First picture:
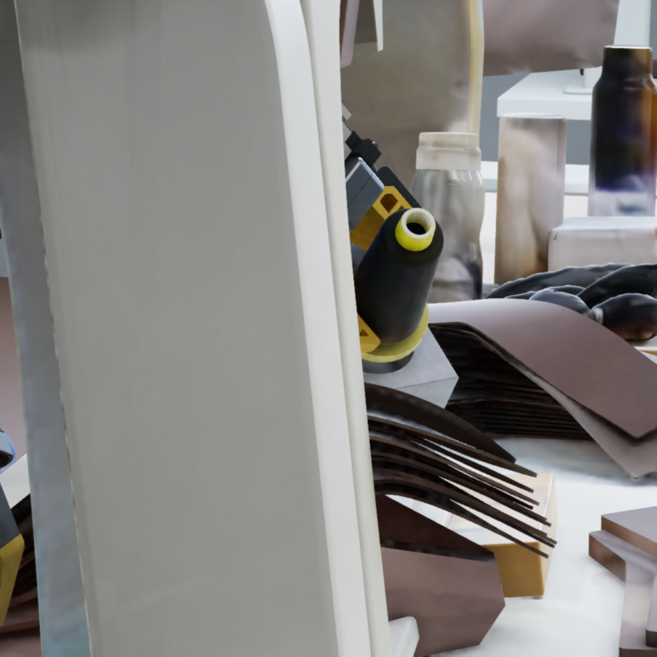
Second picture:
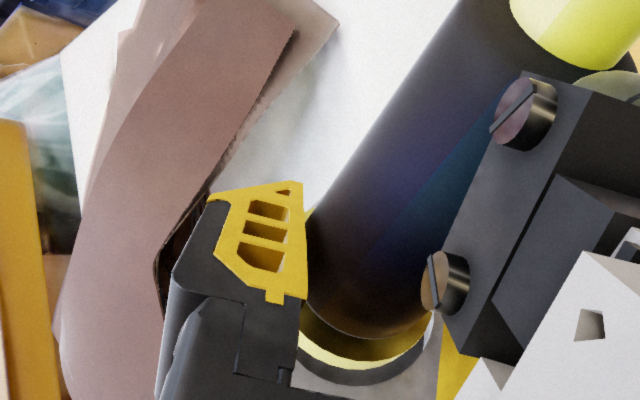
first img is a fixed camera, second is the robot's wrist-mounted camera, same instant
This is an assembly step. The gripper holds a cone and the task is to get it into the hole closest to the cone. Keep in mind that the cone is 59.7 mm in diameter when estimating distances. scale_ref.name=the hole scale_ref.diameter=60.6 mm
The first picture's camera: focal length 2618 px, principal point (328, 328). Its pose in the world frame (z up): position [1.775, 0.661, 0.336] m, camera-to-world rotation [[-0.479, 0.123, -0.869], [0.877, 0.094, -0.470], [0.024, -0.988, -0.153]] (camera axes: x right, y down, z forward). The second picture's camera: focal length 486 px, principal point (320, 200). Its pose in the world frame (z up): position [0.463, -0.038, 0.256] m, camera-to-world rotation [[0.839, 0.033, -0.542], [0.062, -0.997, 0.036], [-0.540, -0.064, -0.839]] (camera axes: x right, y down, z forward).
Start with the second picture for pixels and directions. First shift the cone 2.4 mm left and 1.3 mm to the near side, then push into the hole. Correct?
Not yet. That move goes the wrong way. Tilt the cone's tail end 19.7 degrees left and 2.2 degrees to the near side, pivoting on its leading end. Move the cone 2.4 mm right and 1.3 mm to the near side. Then guide it straight in.
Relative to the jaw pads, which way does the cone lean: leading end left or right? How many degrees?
0.6 degrees left
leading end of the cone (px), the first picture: (378, 317)
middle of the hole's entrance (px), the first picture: (367, 336)
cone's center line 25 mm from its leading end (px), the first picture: (385, 300)
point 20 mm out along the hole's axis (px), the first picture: (376, 314)
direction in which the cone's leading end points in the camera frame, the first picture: [-0.16, 0.41, 0.90]
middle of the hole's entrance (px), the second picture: (354, 304)
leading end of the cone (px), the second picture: (348, 285)
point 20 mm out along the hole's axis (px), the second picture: (355, 284)
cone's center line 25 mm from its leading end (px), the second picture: (374, 254)
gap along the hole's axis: 16.2 mm
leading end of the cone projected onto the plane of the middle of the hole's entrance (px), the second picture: (348, 301)
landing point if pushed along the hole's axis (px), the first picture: (370, 334)
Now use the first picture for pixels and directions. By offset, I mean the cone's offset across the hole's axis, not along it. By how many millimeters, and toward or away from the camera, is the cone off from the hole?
2.2 mm away from the camera.
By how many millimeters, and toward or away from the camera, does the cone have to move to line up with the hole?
2.2 mm toward the camera.
